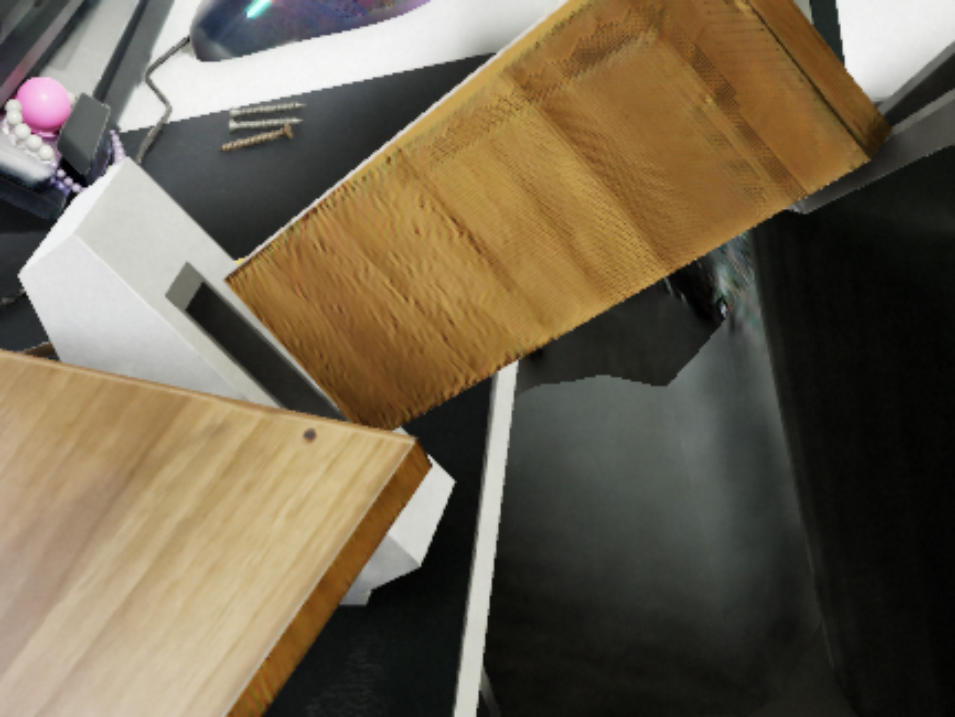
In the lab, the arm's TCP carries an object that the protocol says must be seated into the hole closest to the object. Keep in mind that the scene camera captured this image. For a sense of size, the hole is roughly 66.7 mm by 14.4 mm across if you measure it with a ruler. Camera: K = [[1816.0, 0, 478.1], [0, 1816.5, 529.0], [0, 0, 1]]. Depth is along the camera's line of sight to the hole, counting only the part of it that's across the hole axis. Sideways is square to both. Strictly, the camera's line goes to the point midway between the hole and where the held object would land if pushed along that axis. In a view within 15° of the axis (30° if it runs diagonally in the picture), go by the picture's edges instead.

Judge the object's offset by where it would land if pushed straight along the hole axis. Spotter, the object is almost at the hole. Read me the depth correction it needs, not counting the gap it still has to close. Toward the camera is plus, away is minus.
+2.4 mm
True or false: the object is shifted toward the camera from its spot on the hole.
False
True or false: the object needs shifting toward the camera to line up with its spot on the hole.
True
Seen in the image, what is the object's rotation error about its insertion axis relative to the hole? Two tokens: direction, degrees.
clockwise 9
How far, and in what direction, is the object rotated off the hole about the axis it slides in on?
9 degrees clockwise
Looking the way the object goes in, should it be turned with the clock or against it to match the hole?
Against it
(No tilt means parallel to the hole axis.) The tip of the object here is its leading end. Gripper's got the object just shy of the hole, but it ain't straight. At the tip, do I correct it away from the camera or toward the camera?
Toward
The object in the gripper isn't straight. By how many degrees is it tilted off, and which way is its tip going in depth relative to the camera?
14°, tip away from the camera
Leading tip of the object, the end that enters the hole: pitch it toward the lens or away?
Toward the lens
